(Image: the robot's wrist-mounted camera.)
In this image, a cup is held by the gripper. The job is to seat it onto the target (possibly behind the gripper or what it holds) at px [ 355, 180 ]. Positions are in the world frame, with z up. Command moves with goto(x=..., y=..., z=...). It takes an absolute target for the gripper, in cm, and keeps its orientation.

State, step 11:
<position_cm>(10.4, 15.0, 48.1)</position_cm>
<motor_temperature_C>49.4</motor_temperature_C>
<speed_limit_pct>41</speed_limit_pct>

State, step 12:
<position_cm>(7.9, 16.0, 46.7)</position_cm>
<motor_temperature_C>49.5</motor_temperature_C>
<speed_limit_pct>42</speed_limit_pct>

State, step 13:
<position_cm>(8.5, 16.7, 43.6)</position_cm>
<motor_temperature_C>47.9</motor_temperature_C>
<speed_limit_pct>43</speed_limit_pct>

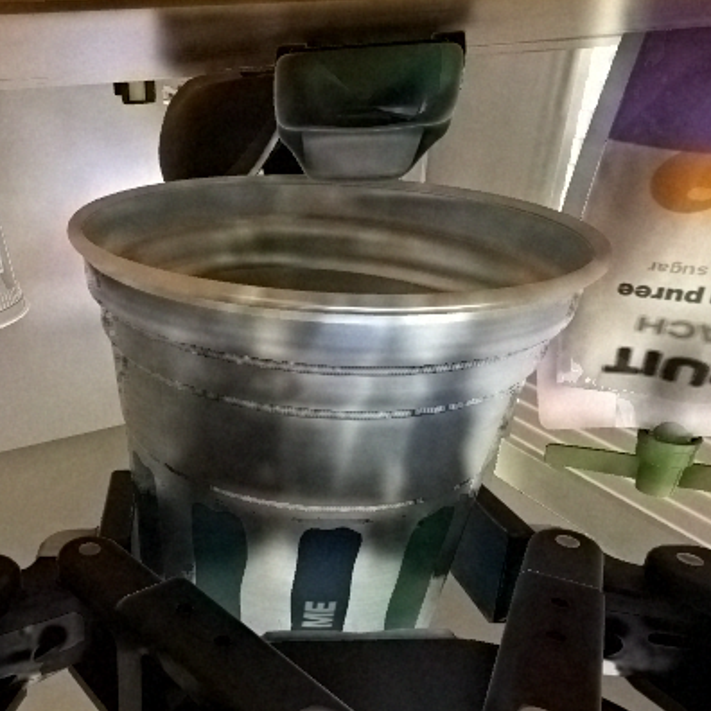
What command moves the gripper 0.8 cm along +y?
goto(x=8.5, y=17.5, z=43.6)
